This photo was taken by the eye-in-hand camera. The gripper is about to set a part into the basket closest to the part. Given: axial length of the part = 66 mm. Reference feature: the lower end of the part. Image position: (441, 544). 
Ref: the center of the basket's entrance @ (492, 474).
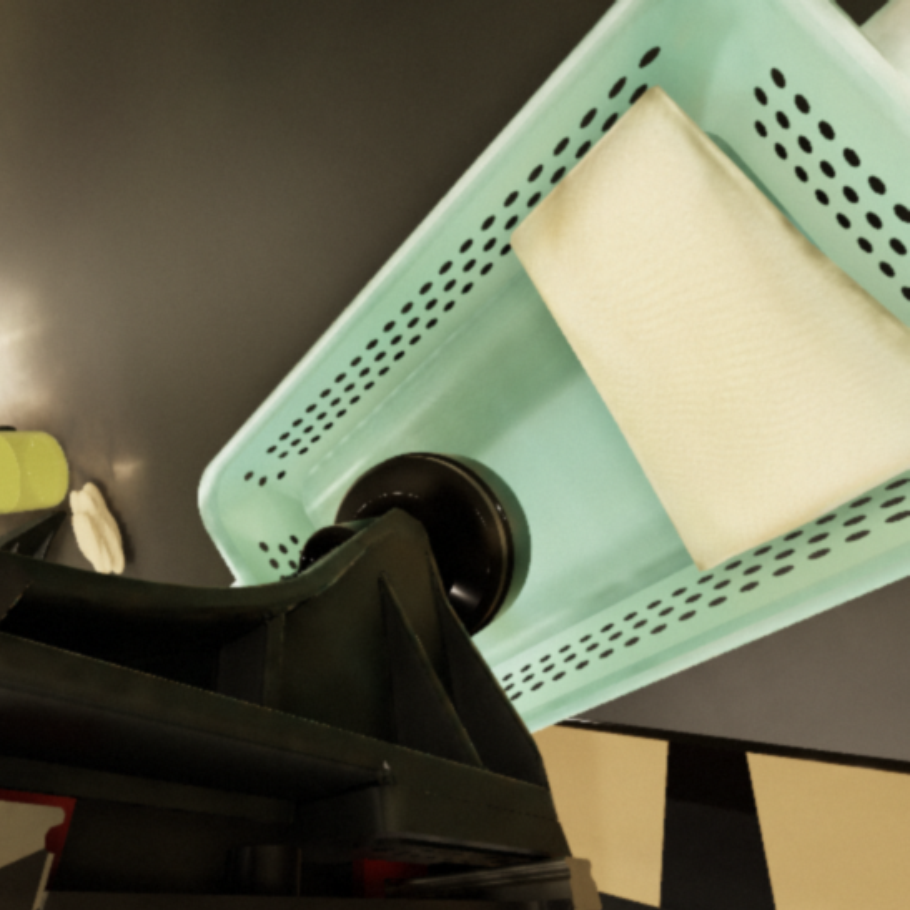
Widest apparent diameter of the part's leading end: 181 px
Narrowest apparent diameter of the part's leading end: 163 px
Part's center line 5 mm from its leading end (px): (435, 546)
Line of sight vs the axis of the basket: 18.1°
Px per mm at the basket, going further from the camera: 2.7
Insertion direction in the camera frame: [0.49, -0.17, 0.85]
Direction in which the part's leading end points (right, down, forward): [0.52, -0.10, 0.85]
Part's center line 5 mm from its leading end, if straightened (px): (436, 547)
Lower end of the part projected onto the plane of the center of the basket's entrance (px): (453, 538)
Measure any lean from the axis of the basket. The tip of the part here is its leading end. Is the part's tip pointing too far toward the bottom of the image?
Yes
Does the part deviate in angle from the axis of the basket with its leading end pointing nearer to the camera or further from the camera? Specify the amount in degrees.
Nearer, 0.5°
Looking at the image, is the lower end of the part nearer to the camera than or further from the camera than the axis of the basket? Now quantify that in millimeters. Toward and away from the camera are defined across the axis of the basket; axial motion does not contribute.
Further, 23.0 mm
